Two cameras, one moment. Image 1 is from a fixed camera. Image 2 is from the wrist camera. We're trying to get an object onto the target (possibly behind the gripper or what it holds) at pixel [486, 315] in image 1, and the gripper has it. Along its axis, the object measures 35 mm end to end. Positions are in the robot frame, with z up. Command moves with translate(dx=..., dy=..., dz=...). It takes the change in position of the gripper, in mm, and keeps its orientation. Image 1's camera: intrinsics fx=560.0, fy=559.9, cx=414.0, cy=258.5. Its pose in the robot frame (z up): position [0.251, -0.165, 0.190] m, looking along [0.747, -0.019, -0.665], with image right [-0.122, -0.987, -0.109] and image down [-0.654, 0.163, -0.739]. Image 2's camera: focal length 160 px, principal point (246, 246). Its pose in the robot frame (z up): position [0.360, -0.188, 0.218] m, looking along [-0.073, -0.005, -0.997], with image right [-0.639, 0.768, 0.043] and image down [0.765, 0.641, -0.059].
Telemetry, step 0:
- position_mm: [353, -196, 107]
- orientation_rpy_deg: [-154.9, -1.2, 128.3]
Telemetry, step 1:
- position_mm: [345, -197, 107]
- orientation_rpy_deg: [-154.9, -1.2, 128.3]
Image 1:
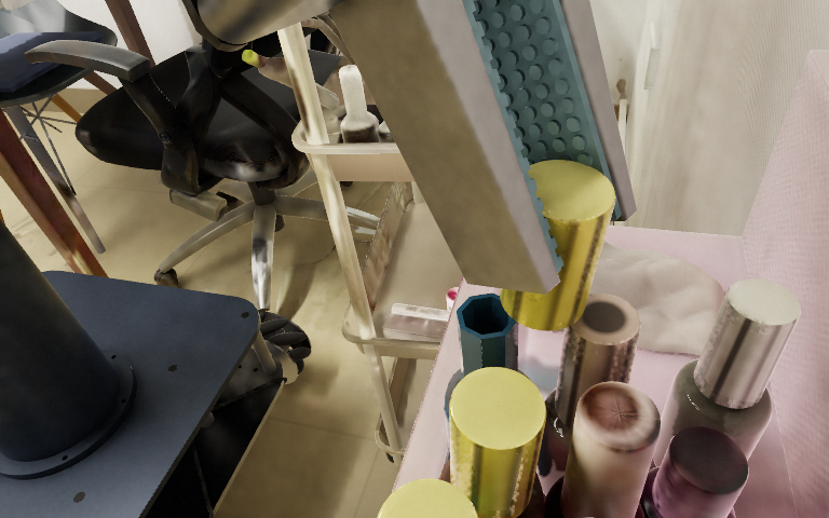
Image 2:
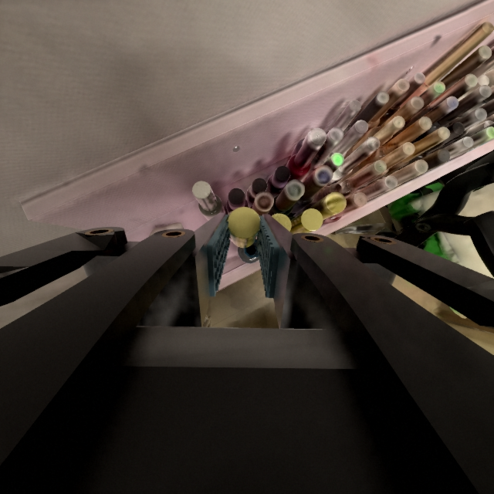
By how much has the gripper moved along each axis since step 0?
[-8, -1, 0]
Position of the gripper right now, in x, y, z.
[345, -197, 107]
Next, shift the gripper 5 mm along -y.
translate(dx=0, dy=-5, dz=0)
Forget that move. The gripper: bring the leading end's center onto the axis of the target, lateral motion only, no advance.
translate(dx=3, dy=14, dz=0)
